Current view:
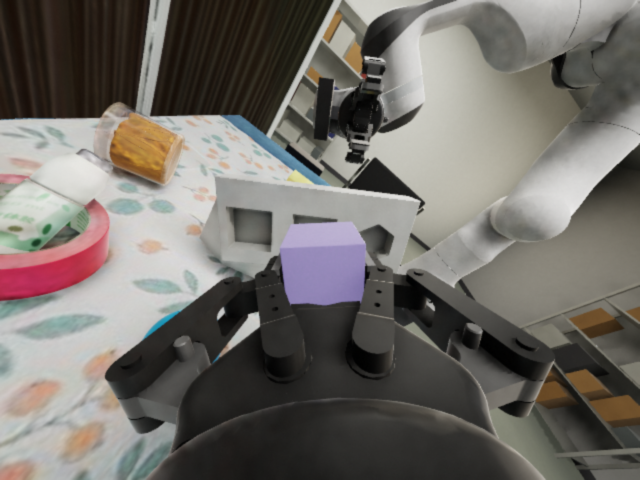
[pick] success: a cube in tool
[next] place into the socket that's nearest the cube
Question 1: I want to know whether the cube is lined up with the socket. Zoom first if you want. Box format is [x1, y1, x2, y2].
[250, 170, 400, 320]
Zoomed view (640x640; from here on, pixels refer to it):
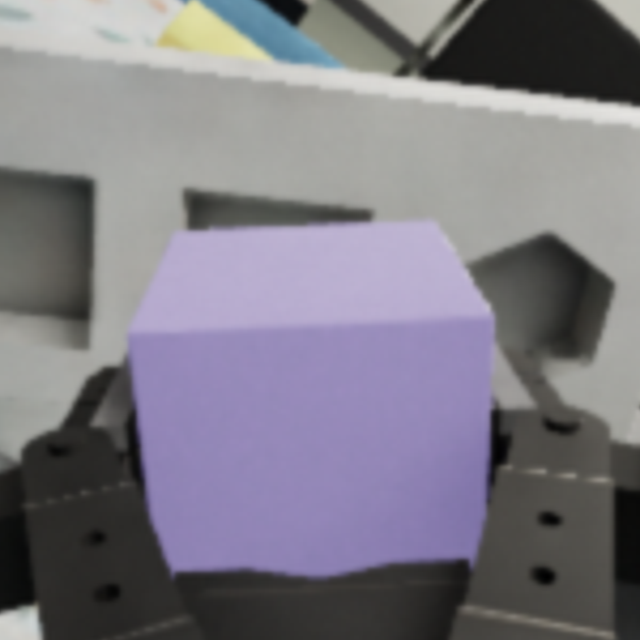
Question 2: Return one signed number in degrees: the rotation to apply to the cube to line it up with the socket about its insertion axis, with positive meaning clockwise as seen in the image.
9.5
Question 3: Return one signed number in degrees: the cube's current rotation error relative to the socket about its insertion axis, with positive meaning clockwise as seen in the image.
-9.5
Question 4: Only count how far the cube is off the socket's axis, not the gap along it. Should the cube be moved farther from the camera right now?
Yes
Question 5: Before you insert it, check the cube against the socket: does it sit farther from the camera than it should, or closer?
Closer
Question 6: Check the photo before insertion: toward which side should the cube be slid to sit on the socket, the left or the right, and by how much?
The left, 10 mm
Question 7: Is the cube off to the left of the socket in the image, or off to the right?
It's off to the right.
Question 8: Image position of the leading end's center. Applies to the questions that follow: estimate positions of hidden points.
x=309, y=344
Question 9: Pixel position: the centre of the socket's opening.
x=268, y=287
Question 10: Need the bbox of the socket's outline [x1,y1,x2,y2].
[170, 188, 374, 377]
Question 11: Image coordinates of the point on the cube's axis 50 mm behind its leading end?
x=316, y=482
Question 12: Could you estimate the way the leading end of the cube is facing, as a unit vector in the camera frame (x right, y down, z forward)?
[-0.01, -0.35, 0.94]
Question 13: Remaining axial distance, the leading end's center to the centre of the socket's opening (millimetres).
Unclear from this far: about 49 to 73 mm. A closer look would settle it.
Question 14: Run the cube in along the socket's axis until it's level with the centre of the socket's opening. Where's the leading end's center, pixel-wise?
x=303, y=244
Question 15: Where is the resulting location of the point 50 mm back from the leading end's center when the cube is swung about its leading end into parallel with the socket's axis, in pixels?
x=317, y=493
